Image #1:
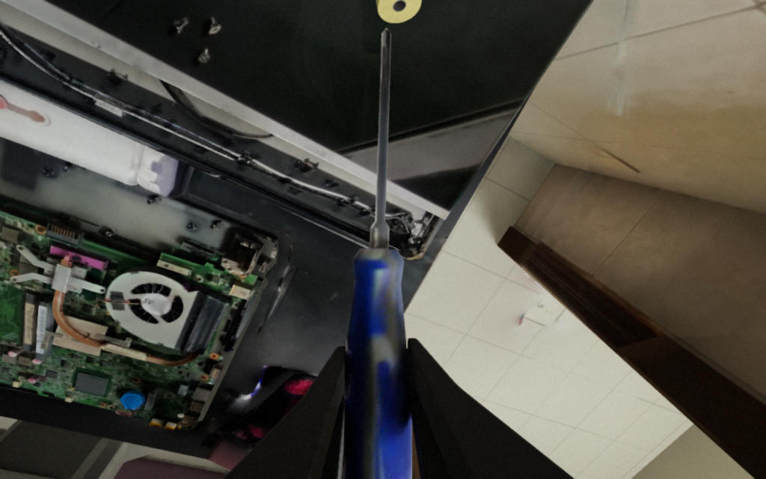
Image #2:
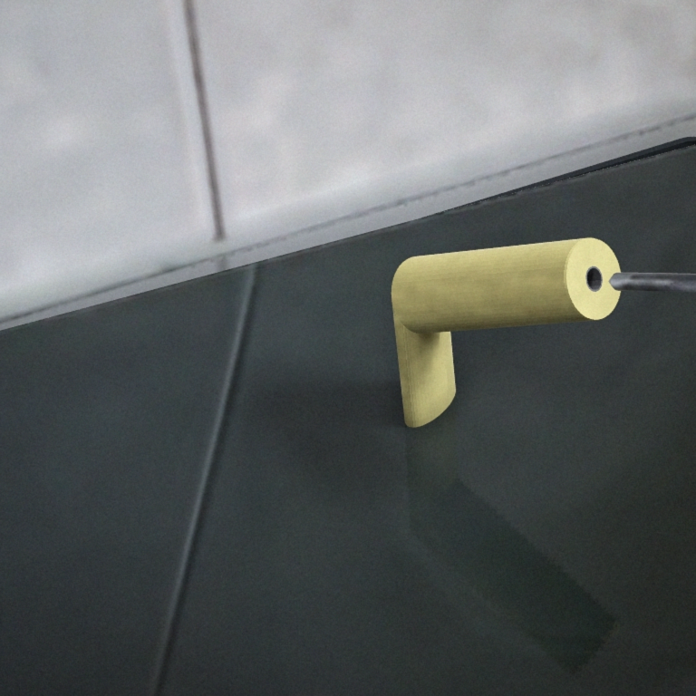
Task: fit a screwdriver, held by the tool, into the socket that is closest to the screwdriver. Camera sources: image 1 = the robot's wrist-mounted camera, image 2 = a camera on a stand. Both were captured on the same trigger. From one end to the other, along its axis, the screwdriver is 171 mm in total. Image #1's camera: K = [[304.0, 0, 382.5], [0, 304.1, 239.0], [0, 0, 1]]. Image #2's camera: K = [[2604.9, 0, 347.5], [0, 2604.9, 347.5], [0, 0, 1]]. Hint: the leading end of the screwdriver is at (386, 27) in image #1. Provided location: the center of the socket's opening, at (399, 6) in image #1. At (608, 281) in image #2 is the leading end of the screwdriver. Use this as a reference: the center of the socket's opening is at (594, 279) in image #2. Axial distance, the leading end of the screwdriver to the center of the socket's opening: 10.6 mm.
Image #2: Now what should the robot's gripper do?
Swing the screwdriver's rear end 4° toward the top of the picture and 9° further from the camera, pivoting on its leading end. Move the screwdriver 0.8 mm toward the top of the picture and 7.4 mm further from the camera. Then push it straight in.
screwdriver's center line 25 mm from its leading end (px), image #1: (385, 89)
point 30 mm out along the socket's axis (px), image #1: (410, 78)
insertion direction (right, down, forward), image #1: [-0.14, -0.99, 0.06]
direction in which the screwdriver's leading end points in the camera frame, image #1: [0.02, -1.00, 0.09]
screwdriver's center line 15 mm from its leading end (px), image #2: (655, 281)
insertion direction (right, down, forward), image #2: [-0.67, 0.05, 0.74]
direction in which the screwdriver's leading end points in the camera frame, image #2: [-0.56, -0.02, 0.83]
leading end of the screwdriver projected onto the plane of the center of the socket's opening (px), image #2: (571, 284)
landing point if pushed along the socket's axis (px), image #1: (382, 1)
